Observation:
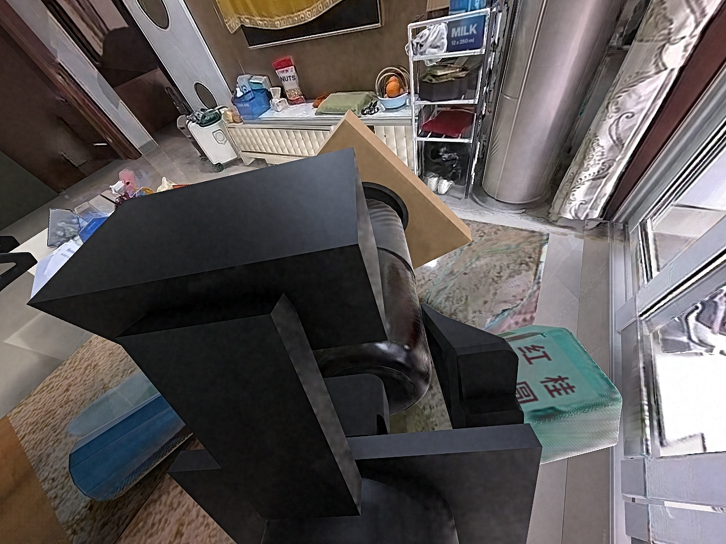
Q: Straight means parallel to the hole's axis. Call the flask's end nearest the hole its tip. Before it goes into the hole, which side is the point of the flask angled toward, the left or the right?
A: It's angled toward the left.
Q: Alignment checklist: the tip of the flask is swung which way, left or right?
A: left
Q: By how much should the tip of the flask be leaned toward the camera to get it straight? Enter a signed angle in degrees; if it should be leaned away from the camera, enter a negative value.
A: 19°
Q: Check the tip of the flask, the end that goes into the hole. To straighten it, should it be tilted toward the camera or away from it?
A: Toward the camera
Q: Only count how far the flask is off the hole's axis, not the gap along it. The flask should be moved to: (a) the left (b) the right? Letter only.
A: a
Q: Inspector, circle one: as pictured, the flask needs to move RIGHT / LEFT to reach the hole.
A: Left
